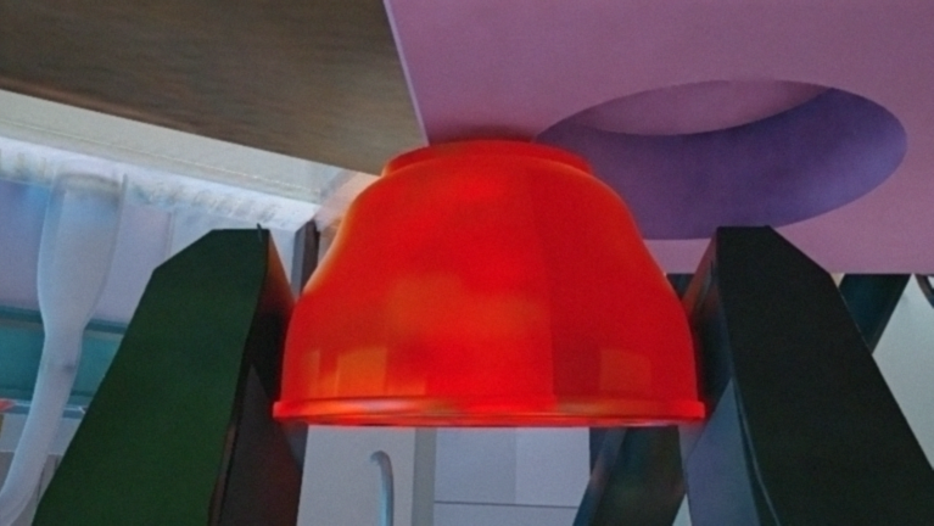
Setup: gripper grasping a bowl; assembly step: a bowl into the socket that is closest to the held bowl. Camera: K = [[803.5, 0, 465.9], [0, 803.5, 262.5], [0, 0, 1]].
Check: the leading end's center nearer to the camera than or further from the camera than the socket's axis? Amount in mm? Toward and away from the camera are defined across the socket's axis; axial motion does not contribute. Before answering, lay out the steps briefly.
Leading end at (486, 178), socket at (697, 177)
Gap along the axis ≈ 1.4 mm
Pushed straight in, it lands at (486, 167)
Its miss has a component of 18.2 px nearer to the camera
Scale that way ≈ 3.46 px/mm
Offset = 18.2 / 3.46 = 5.3 mm
Answer: 5.3 mm nearer
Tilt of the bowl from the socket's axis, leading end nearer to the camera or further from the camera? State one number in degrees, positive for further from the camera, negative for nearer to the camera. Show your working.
Leading end at (486, 178)
20 mm back along its center line: (487, 346)
If it were straight, that would be at (483, 343)
The difference has a component of 4.4 px further from the camera
At about 2.26 px/mm, that's 4.4 / 2.26 = 1.9 mm
Its back end leans asin(1.9 / 20) = 5° that way, so its leading end points nearer to the camera
Answer: -5
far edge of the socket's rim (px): (680, 240)
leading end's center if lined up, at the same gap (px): (697, 188)
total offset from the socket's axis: 25.4 mm
